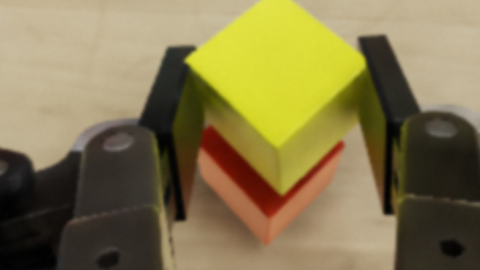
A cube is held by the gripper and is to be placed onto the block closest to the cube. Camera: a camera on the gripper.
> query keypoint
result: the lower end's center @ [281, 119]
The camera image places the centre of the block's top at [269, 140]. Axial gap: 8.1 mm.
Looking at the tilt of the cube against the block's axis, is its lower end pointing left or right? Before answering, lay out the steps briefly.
Lower end at [281, 119]
20 mm back along its center line: [277, 81]
If it were straight, that would be at [285, 81]
The difference has a component of 7.6 px left
At about 4.33 px/mm, that's 7.6 / 4.33 = 1.8 mm
Its back end leans asin(1.8 / 20) = 5° that way, so its lower end points right
Answer: Right
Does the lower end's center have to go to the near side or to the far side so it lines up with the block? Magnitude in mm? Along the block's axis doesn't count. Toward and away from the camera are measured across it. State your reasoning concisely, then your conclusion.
Lower end at [281, 119], block at [269, 140]
Gap along the axis ≈ 8.1 mm
Pushed straight on, it lands at [279, 132]
Its miss has a component of 9.4 px to the far side
Scale that way ≈ 3.4 px/mm
Offset = 9.4 / 3.4 = 2.8 mm
Answer: Near side, 2.8 mm
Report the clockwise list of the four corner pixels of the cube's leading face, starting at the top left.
[202, 117], [280, 52], [361, 121], [281, 197]
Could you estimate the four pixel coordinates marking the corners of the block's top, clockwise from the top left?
[192, 137], [269, 73], [347, 143], [269, 219]
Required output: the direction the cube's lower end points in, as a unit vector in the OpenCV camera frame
[0.07, 0.56, 0.83]
